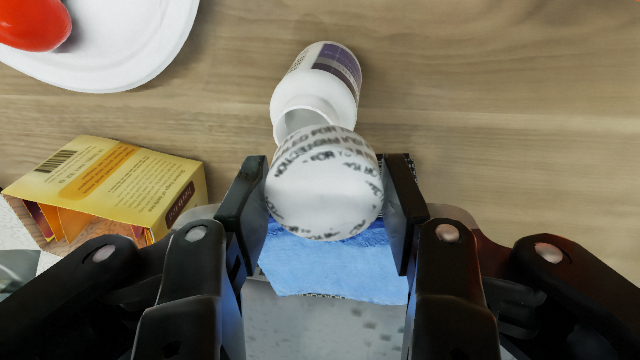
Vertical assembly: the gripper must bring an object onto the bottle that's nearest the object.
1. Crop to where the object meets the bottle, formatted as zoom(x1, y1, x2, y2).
zoom(190, 0, 450, 260)
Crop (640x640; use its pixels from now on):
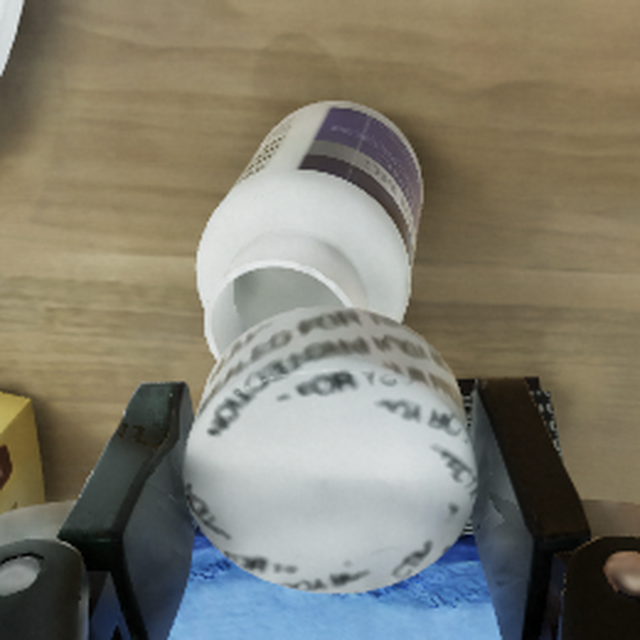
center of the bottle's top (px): (281, 335)
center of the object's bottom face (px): (333, 418)
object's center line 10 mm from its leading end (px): (333, 461)
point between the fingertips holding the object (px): (332, 428)
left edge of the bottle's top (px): (204, 309)
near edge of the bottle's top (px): (302, 264)
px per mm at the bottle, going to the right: 5.2
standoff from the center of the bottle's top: 35 mm
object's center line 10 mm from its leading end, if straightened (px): (323, 461)
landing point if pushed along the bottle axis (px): (361, 305)
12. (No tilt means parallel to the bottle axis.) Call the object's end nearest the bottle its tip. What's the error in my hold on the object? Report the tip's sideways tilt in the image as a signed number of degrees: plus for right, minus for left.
-7°
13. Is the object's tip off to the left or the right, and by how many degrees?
The left, 7°
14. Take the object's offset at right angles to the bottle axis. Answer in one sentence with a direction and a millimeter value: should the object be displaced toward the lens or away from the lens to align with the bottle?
It should be displaced 11 mm away from the lens.
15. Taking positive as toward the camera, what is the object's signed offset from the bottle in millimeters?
+11 mm
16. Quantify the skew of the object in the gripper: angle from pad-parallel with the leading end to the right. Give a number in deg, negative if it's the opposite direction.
0
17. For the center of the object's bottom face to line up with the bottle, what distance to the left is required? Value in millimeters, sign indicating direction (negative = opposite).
+13
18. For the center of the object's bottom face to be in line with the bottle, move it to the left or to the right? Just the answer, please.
left
